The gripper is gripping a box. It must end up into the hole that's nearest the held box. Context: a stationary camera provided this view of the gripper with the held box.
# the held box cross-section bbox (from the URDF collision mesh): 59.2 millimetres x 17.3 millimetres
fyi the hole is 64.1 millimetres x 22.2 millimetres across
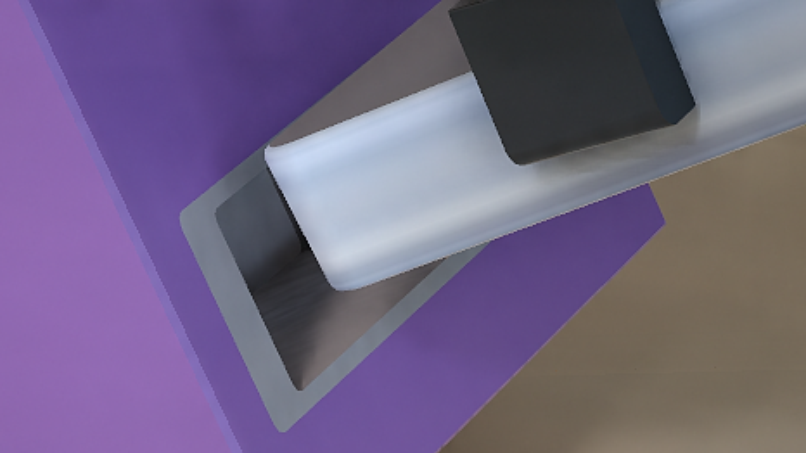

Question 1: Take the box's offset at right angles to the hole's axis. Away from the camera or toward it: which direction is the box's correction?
Away from the camera.
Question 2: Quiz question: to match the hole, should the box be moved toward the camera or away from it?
Away from it
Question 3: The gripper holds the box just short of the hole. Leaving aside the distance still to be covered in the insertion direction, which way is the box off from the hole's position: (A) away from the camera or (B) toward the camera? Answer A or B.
B
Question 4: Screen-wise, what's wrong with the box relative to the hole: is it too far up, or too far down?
It's too far up on the screen.
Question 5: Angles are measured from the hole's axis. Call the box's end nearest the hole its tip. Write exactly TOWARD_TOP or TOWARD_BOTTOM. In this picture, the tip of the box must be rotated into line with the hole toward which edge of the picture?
TOWARD_TOP
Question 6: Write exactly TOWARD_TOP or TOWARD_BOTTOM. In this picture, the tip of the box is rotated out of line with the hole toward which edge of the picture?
TOWARD_BOTTOM
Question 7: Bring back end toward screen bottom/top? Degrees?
Toward screen bottom, 3°
